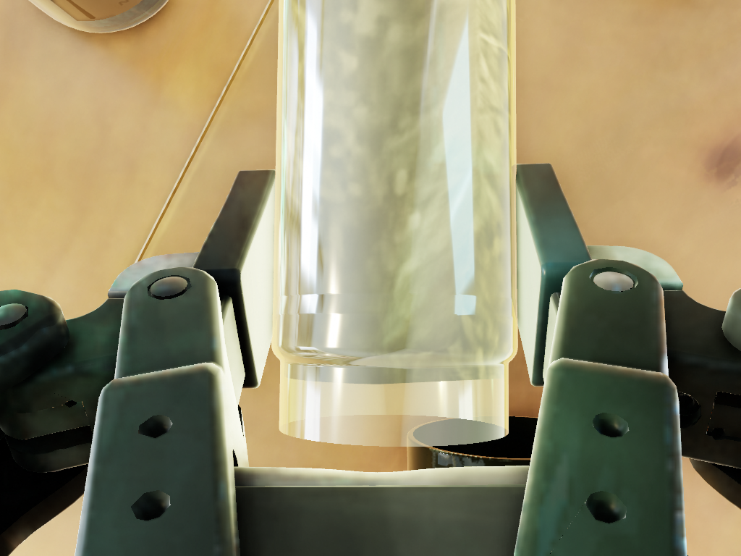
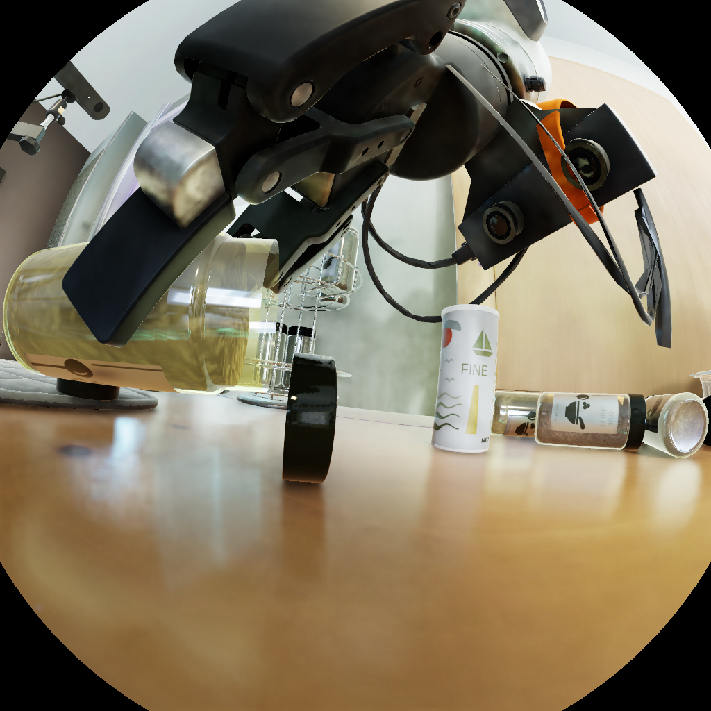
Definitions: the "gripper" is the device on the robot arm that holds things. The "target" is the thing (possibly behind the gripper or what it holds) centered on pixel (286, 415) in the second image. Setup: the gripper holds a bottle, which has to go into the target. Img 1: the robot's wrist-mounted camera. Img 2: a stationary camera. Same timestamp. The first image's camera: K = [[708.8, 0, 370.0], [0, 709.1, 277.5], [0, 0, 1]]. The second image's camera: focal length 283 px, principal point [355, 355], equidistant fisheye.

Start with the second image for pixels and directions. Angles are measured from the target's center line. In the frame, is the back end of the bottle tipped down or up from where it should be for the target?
down
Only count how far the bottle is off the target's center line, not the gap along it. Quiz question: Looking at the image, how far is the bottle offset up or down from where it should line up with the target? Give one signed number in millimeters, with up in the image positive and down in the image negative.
+29 mm
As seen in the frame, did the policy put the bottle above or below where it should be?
Above
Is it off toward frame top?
Yes
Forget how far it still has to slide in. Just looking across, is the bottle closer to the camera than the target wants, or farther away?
closer
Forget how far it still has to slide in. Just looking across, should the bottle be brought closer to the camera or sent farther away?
farther away
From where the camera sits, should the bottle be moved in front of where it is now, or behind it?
behind
